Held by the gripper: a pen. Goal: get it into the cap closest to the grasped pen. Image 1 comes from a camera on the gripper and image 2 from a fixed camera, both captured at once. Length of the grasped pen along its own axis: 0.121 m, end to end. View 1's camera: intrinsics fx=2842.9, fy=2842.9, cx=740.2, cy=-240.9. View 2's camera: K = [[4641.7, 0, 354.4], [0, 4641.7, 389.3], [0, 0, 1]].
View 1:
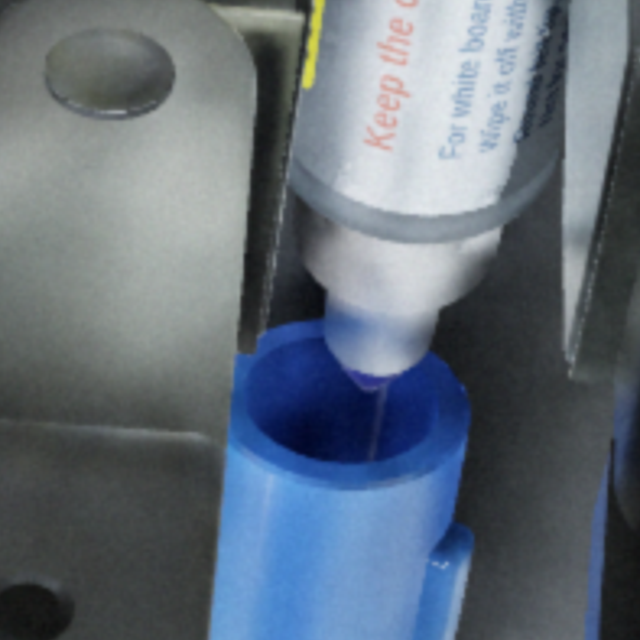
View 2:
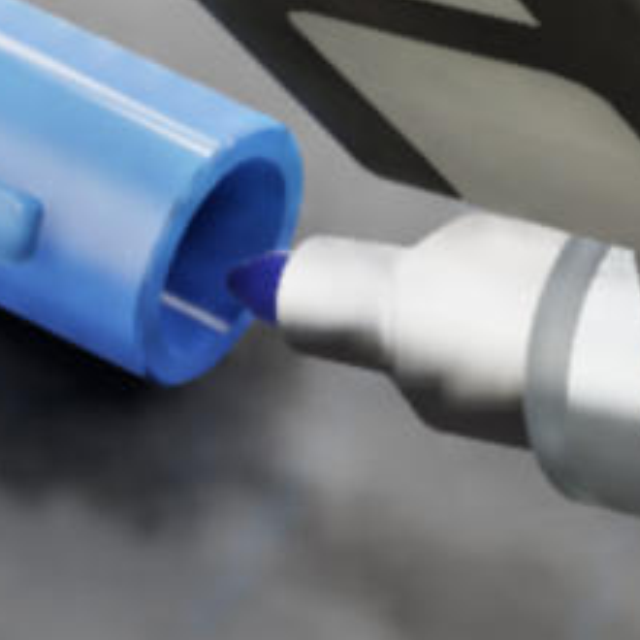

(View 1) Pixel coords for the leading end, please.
(368, 383)

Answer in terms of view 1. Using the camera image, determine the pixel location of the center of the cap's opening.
(341, 398)

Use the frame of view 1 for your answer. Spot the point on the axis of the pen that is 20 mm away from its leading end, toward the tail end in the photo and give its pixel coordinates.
(400, 201)

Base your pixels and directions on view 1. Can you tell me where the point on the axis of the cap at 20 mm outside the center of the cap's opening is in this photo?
(381, 152)

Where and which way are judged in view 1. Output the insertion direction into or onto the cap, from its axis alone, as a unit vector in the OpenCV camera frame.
[-0.19, 0.89, 0.42]

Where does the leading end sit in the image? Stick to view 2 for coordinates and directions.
(230, 279)

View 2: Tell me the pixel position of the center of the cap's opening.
(223, 256)

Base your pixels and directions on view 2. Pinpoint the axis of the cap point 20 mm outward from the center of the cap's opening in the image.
(499, 390)

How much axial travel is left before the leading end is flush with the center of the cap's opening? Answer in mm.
2 mm

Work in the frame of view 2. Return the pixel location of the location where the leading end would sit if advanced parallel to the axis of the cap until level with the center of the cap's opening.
(208, 268)

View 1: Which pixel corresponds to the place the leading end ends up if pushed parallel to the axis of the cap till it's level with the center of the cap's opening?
(365, 402)

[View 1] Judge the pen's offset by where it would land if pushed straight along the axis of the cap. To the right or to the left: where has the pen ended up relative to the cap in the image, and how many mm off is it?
To the right, 2 mm

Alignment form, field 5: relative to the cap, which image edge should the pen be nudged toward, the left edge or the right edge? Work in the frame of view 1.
Left edge

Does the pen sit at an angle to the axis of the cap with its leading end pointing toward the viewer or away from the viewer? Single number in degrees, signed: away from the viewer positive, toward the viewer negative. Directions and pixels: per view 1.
18

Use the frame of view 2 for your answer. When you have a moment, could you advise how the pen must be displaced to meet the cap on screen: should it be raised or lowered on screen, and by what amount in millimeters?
Raised, 1 mm
